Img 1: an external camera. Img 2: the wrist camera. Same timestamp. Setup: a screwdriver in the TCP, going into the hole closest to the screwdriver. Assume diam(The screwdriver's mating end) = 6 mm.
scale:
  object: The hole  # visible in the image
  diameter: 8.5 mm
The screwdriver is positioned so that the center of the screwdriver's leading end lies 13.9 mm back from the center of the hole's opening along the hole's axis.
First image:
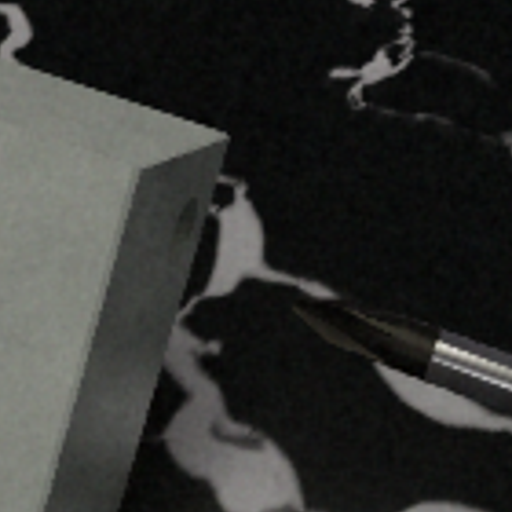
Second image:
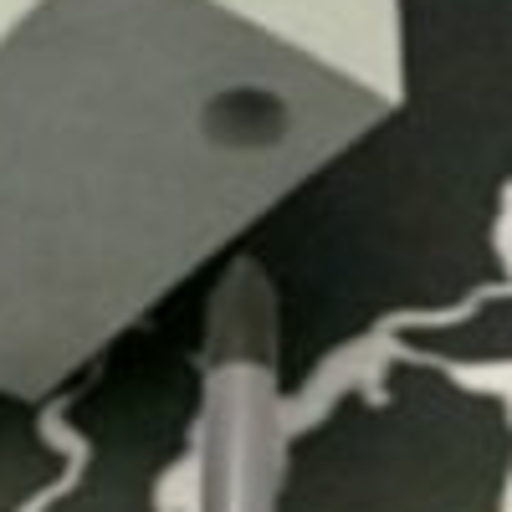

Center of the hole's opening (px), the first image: [182, 232]
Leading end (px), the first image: [295, 303]
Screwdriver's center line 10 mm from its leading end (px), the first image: [380, 335]
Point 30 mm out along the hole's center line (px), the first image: [444, 326]
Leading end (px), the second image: [243, 258]
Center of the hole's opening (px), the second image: [245, 119]
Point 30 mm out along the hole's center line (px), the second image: [244, 347]
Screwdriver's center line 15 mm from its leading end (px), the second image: [240, 376]
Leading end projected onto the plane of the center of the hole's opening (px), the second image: [244, 159]
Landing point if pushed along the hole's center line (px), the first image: [180, 261]
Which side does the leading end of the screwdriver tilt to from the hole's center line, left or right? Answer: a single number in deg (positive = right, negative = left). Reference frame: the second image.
1
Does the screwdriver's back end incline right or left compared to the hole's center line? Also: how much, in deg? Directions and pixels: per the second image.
1° left
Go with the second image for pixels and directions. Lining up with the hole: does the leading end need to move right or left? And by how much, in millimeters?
0 mm
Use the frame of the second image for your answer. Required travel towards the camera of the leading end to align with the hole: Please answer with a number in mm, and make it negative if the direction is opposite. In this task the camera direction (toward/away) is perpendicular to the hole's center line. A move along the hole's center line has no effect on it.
5
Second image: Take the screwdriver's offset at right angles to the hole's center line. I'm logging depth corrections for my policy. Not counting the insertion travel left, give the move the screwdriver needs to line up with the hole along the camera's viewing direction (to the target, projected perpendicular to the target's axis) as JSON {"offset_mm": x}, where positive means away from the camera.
{"offset_mm": -5}
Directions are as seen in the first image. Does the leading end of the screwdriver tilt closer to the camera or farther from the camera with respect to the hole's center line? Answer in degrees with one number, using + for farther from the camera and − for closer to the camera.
1
